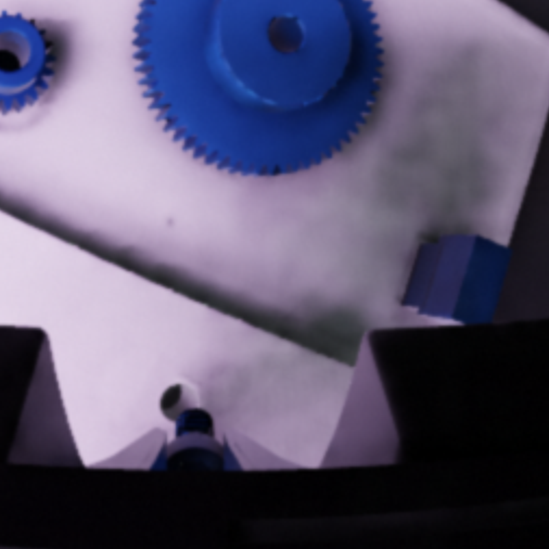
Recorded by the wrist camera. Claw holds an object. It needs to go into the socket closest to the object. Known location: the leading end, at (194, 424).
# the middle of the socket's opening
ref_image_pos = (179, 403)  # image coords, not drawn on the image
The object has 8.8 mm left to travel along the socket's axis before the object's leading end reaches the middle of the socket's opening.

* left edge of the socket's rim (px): (160, 404)
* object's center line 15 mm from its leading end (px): (194, 451)

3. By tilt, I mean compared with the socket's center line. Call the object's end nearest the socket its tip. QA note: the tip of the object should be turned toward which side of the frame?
Left
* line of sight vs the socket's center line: 20°

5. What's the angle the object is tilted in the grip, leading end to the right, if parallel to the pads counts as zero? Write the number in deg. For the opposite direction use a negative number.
0
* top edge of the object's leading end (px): (194, 406)
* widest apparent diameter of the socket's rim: 39 px
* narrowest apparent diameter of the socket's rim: 37 px

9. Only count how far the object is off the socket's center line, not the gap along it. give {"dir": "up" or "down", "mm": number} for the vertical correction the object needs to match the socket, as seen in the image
{"dir": "up", "mm": 3.0}

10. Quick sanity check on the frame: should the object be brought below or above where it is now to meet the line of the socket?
Above
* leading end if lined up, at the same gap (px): (191, 411)

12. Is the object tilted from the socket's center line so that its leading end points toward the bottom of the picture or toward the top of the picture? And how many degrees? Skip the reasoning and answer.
8° up

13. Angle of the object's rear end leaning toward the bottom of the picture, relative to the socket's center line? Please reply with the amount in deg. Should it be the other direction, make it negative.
8
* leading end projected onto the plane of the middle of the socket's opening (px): (183, 415)
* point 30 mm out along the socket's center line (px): (224, 434)
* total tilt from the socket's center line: 18°
